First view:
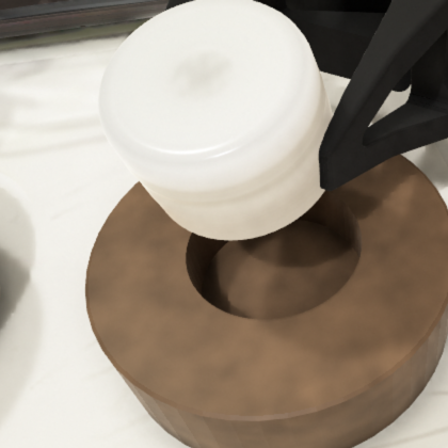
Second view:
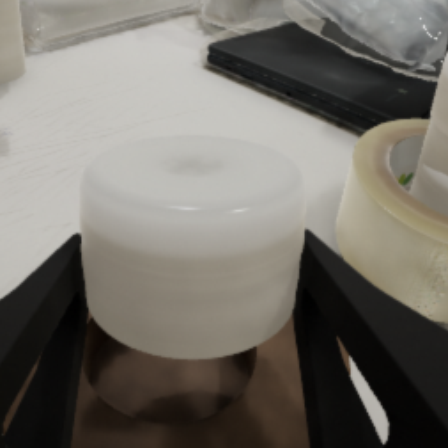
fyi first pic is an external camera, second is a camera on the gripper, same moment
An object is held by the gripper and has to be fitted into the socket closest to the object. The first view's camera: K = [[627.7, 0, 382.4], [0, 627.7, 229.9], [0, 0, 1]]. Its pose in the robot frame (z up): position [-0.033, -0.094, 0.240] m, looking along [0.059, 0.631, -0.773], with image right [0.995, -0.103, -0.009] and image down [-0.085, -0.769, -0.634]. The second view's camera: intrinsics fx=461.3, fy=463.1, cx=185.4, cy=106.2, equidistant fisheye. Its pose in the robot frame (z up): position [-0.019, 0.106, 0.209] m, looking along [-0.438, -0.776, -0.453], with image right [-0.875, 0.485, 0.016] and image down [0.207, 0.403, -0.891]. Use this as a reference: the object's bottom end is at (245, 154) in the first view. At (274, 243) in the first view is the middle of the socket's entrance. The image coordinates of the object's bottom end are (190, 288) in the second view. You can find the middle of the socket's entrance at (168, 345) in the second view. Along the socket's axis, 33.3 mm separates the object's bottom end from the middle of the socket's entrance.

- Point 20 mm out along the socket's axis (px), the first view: (264, 201)
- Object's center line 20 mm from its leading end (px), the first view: (221, 111)
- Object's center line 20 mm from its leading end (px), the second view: (192, 220)
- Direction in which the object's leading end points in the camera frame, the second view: [-0.01, 0.98, 0.22]
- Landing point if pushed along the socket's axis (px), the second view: (188, 356)
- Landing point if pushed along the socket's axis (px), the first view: (263, 229)

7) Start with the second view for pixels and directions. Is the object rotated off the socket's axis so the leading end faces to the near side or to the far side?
Near side

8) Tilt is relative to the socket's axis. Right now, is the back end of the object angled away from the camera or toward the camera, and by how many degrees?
Away from the camera, 14 degrees

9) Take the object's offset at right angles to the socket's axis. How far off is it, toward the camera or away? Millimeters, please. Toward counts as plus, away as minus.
+4 mm

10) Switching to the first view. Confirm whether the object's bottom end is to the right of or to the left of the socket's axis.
Left

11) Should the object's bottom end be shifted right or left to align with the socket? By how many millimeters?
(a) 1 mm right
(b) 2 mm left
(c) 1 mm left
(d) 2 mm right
d
